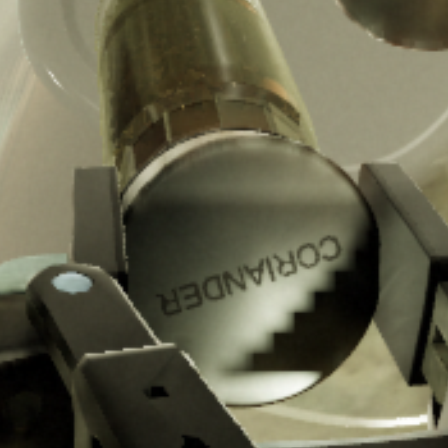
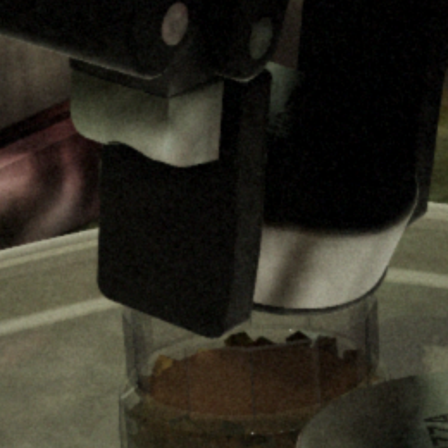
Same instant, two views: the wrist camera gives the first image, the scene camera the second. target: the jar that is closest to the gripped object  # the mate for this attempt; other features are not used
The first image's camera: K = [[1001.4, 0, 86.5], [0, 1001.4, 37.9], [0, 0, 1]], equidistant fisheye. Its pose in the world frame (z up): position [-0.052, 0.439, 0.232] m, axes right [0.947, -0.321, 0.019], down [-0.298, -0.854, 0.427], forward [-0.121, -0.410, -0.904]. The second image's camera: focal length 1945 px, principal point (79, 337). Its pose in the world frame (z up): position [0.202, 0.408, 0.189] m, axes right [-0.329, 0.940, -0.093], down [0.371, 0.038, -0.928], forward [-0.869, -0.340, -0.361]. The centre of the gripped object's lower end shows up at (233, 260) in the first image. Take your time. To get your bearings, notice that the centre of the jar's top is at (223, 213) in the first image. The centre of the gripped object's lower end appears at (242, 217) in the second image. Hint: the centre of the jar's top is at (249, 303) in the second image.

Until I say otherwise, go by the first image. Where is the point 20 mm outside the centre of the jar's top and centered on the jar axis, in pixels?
(239, 284)

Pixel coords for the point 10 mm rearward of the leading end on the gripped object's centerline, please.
(244, 270)

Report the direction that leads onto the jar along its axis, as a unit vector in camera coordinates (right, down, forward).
[-0.02, -0.43, 0.90]

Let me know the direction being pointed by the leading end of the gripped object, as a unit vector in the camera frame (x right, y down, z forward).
[-0.02, 0.06, 1.00]

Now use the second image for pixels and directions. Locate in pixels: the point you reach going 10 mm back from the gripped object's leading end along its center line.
(266, 163)

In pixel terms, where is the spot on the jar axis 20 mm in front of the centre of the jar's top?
(240, 174)

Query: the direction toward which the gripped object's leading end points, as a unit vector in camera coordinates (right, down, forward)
[-0.29, 0.74, 0.61]

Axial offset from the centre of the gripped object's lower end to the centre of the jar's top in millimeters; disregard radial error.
13.4 mm

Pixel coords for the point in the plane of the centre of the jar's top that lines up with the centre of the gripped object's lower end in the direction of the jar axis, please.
(248, 303)

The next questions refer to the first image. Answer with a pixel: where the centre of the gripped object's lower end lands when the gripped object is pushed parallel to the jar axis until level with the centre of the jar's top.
(223, 214)

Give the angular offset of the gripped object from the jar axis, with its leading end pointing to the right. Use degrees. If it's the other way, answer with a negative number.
-7

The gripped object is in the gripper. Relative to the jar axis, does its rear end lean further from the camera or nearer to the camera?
nearer

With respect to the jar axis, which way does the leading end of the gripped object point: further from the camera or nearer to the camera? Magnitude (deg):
further, 28 degrees

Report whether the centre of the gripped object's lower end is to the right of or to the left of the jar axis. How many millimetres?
0.0 mm

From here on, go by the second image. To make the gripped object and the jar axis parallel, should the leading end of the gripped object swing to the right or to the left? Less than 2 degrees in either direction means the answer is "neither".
right
